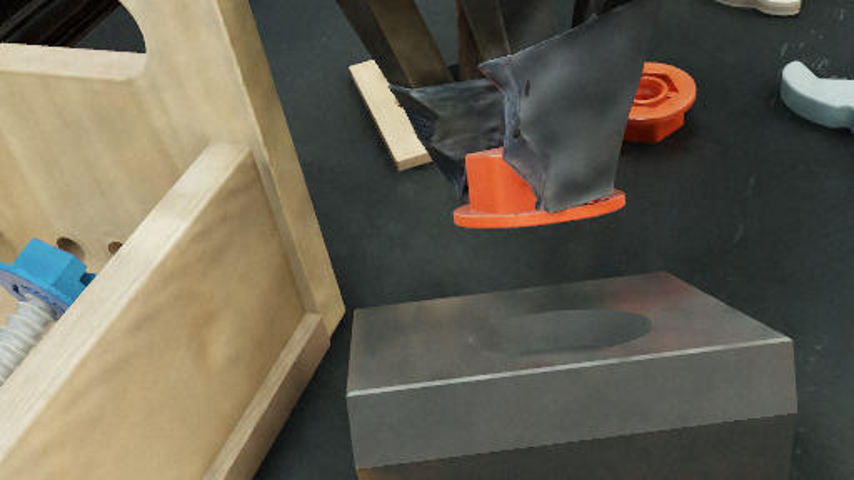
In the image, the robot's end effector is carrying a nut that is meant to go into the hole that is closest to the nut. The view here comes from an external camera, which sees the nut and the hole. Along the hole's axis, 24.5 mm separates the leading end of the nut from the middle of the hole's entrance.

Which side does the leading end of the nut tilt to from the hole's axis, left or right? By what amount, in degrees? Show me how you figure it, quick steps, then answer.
Leading end at (539, 214)
10 mm back along its center line: (533, 165)
If it were straight, that would be at (534, 165)
The difference has a component of 0.6 px left
At about 5.03 px/mm, that's 0.6 / 5.03 = 0.1 mm
Its back end leans asin(0.1 / 10) = 1° that way, so its leading end points right
=> Right, 1°
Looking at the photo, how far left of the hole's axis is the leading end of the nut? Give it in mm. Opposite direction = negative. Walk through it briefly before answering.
Leading end at (539, 214), hole at (560, 330)
Gap along the axis ≈ 24.5 mm
Pushed straight in, it lands at (550, 332)
Its miss has a component of 9.9 px left
Scale that way ≈ 4.9 px/mm
Offset = 9.9 / 4.9 = 2.0 mm
=> 2.0
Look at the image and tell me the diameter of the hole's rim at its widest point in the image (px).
184 px
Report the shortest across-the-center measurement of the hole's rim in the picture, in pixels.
43 px
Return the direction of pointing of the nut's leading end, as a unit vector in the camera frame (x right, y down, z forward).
[0.13, 0.98, 0.14]
